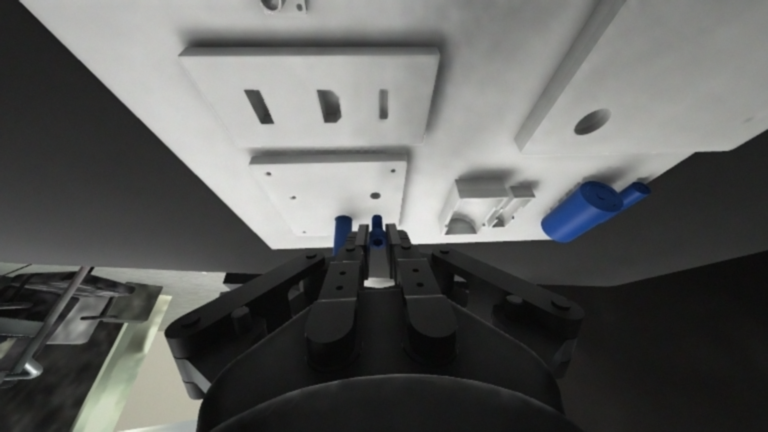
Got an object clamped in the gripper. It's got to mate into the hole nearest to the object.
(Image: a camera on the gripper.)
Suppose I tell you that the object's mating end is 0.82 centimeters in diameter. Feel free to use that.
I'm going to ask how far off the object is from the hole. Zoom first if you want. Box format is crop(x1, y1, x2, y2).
crop(320, 160, 420, 260)
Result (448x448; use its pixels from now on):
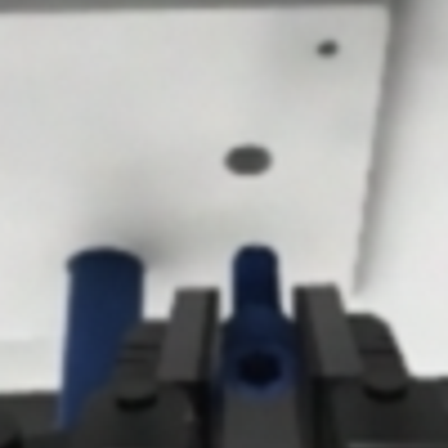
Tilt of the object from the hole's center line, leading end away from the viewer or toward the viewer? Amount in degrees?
away, 22.7°
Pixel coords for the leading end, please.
[255, 261]
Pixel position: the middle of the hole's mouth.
[249, 161]
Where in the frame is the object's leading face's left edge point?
[231, 262]
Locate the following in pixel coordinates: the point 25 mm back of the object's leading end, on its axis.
[258, 355]
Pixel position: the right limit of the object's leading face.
[278, 260]
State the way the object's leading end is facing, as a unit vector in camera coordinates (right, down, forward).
[-0.05, -0.58, 0.81]
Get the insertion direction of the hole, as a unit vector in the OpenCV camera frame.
[-0.05, -0.85, 0.53]
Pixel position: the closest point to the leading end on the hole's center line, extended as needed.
[252, 261]
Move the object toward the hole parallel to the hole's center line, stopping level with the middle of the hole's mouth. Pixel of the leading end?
[251, 160]
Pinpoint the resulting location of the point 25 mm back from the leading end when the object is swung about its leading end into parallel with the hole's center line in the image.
[259, 391]
